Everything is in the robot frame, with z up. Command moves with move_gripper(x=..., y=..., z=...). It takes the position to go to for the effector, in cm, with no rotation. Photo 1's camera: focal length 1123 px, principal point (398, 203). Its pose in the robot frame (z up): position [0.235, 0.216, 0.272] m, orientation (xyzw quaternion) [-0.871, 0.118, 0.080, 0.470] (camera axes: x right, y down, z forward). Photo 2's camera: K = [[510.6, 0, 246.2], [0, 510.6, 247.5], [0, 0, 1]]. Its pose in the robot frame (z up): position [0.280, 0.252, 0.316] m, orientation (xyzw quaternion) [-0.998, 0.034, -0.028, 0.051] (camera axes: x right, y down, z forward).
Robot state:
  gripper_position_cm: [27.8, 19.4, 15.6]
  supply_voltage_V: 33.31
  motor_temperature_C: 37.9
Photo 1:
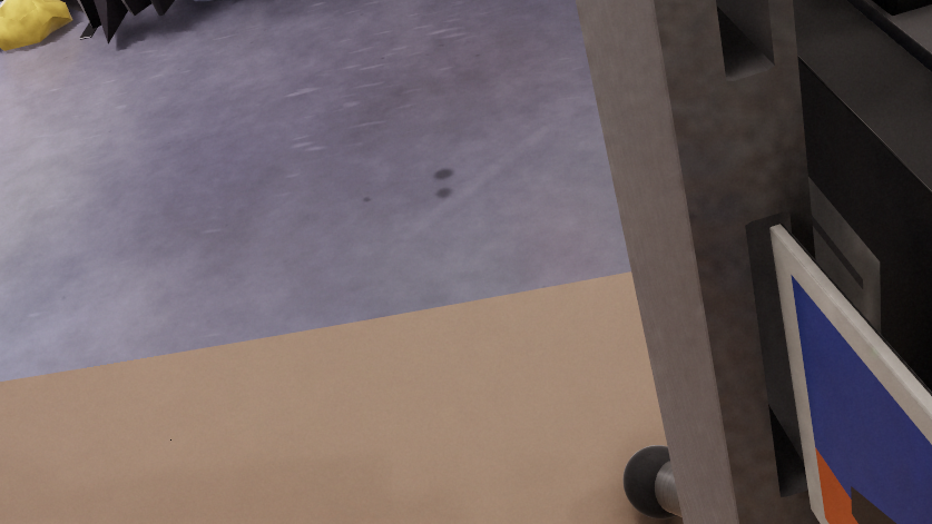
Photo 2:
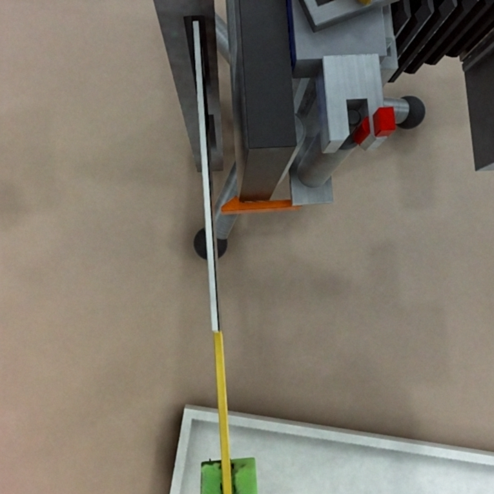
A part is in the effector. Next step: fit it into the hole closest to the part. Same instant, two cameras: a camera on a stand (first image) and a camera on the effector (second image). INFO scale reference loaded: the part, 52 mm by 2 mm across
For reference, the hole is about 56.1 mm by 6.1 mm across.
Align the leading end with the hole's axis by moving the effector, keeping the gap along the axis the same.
move_gripper(x=27.8, y=19.4, z=15.4)
